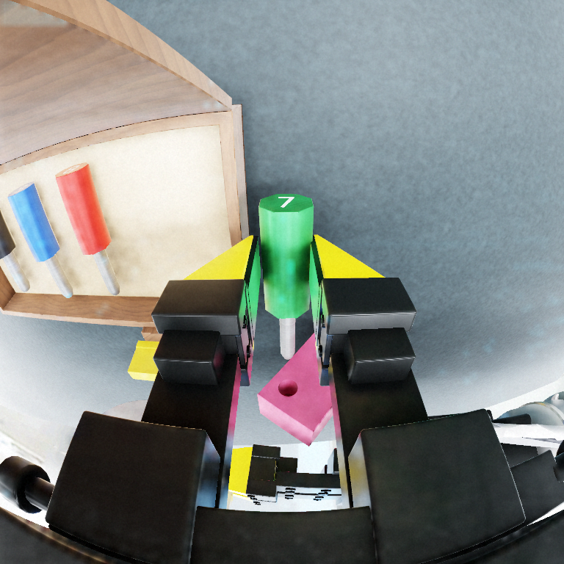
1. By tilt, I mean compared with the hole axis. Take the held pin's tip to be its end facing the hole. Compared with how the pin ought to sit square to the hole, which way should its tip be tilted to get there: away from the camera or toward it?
Away from the camera
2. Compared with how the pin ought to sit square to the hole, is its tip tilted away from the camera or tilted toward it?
Toward it
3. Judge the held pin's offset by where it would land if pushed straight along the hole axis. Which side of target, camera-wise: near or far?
Far.
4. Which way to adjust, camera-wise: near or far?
Near.
